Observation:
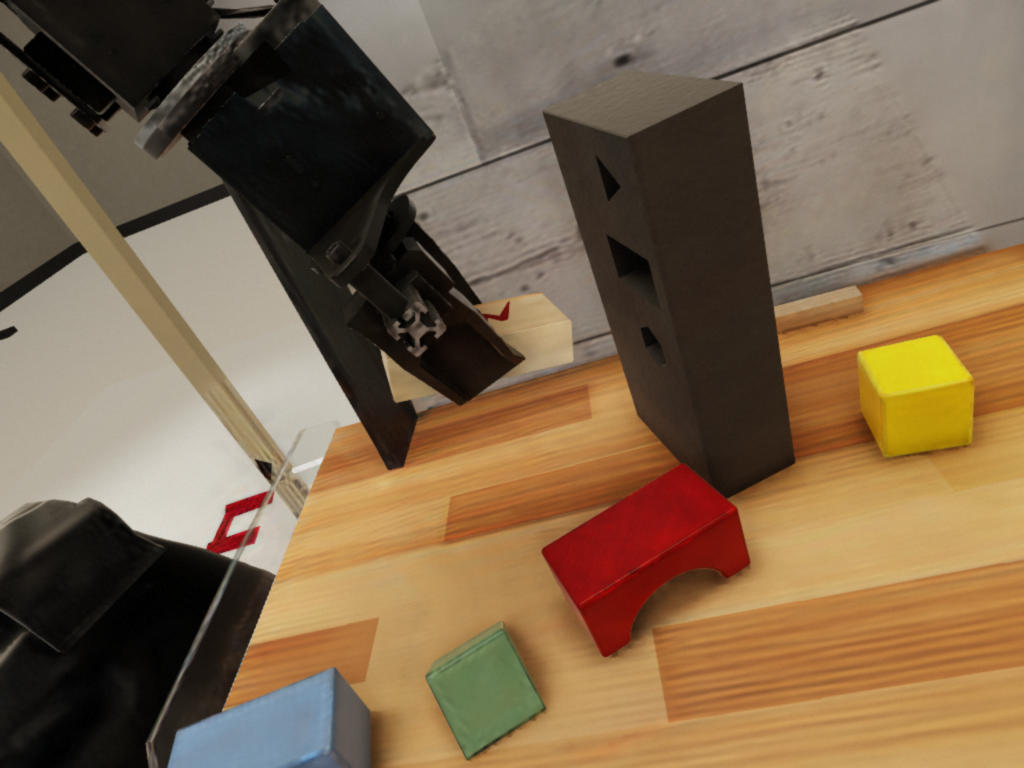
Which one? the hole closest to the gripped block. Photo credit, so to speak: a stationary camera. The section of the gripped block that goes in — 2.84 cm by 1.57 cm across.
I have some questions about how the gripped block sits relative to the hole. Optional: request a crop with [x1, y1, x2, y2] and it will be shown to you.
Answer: [350, 130, 780, 560]
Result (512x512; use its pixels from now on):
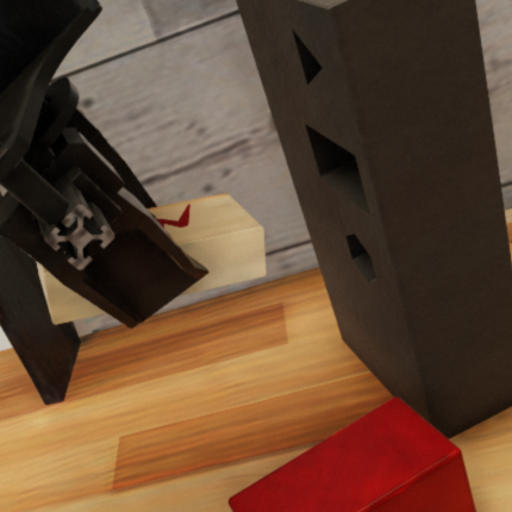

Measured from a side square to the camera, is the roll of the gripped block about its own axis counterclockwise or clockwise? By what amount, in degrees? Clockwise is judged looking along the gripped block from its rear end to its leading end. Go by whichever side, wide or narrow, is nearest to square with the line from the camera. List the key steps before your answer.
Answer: Across its leading end, its midline runs from (246, 207) to (248, 256)
Square to the camera, that would run from (242, 206) to (252, 258)
So it's rolled about 26° clockwise
Final answer: 26° clockwise

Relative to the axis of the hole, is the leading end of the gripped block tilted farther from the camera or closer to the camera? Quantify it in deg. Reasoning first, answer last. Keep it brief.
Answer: If it were straight, the gripped block would be seen about 80° from end-on
It's seen about 72° from end-on
Its rear end leans 80 - 72 = 8° closer to the camera, so its leading end points farther from the camera
Final answer: 8° farther

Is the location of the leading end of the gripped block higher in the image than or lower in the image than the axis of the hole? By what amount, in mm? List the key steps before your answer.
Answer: Leading end at (247, 232), hole at (336, 167)
Gap along the axis ≈ 29.4 mm
Pushed straight in, it lands at (336, 188)
Its miss has a component of 19.1 px down in the image
Scale that way ≈ 3.5 px/mm
Offset = 19.1 / 3.5 = 5.5 mm
Final answer: 5.5 mm lower

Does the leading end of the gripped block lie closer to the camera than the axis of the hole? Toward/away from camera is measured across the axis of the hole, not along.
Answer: No

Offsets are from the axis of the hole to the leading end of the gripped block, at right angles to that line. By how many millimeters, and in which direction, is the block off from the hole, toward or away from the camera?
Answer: 7.8 mm away from the camera

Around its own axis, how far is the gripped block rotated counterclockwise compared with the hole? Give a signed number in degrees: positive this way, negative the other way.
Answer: +1

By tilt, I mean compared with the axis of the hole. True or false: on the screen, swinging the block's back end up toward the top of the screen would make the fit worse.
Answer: True
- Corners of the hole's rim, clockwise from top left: (305, 123), (355, 155), (370, 214), (320, 177)
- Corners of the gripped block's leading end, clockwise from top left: (229, 191), (265, 225), (266, 276), (232, 238)
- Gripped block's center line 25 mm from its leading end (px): (164, 248)
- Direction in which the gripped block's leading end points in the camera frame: [0.95, -0.21, 0.22]
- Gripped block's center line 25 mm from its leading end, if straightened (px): (170, 270)
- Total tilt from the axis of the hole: 17°
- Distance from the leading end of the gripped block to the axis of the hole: 9.5 mm
